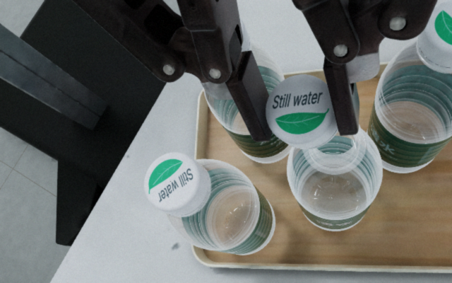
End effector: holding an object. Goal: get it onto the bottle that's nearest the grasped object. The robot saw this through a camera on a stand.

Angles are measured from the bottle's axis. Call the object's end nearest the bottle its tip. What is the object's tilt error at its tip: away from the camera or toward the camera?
The tip is off by 10° away from the camera.
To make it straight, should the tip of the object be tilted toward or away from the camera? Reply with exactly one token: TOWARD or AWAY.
TOWARD
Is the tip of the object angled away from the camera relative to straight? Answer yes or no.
yes
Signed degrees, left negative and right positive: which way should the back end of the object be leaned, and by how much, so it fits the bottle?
+11°
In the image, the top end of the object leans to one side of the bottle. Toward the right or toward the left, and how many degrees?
Toward the left, 11°
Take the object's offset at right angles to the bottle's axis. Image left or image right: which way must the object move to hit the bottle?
Image right
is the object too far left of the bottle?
yes
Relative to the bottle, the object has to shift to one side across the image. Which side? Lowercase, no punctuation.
right
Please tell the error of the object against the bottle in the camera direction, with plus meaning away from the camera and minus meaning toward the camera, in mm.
+7.2 mm
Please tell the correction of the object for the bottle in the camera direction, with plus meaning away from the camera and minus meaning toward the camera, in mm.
-7.2 mm
